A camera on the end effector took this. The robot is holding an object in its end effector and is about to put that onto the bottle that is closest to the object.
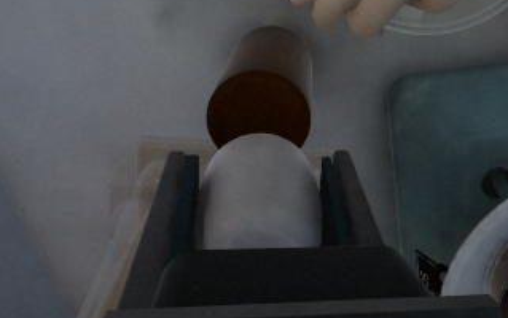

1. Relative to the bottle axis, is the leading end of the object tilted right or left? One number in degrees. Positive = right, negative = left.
-3

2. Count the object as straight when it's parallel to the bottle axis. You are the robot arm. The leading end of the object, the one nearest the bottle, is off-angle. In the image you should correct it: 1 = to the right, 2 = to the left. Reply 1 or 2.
1

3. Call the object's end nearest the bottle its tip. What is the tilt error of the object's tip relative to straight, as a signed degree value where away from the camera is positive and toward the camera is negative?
+10°

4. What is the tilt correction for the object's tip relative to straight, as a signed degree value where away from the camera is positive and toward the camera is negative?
-10°

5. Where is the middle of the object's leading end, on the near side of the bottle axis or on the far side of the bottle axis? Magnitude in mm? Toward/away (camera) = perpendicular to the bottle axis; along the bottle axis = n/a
8 mm to the far side

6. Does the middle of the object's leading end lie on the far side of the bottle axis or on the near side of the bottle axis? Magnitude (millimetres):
8 mm to the far side
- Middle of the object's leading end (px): (259, 186)
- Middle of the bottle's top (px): (258, 123)
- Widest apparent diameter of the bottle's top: 100 px
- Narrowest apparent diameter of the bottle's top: 91 px
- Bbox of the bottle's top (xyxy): [209, 76, 307, 168]
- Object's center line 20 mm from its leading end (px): (259, 217)
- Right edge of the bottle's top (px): (308, 131)
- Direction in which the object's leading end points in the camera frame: [-0.12, -0.13, 0.98]
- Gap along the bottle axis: 22 mm
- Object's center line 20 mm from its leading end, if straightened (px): (252, 230)
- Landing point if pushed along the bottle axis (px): (265, 148)
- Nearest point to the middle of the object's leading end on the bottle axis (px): (251, 158)
